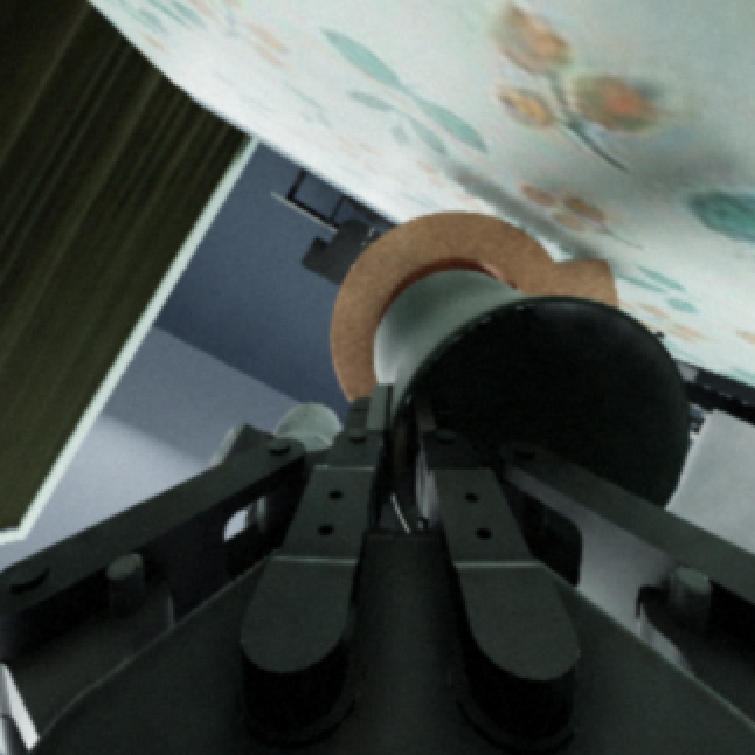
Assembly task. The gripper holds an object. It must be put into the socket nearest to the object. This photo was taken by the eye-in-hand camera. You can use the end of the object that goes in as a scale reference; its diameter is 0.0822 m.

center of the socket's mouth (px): (455, 337)
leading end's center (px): (454, 350)
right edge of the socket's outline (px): (532, 336)
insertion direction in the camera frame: [-0.06, -0.10, 0.99]
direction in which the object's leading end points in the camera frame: [-0.11, -0.18, 0.98]
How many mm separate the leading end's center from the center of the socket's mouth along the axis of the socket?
Can't tell exactly from this far: roughly 10 to 34 mm. A closer look would help.
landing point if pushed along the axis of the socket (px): (448, 344)
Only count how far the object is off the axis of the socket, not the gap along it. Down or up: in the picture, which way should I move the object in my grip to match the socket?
up
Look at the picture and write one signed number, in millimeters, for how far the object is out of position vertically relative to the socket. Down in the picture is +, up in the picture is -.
+3.9 mm
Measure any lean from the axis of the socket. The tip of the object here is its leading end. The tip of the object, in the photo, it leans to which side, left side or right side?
left
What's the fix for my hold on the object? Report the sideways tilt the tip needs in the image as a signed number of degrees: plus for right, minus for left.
2.8°
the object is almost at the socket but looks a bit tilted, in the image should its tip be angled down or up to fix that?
its tip should be angled down.
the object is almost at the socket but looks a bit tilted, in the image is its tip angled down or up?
its tip is angled up.
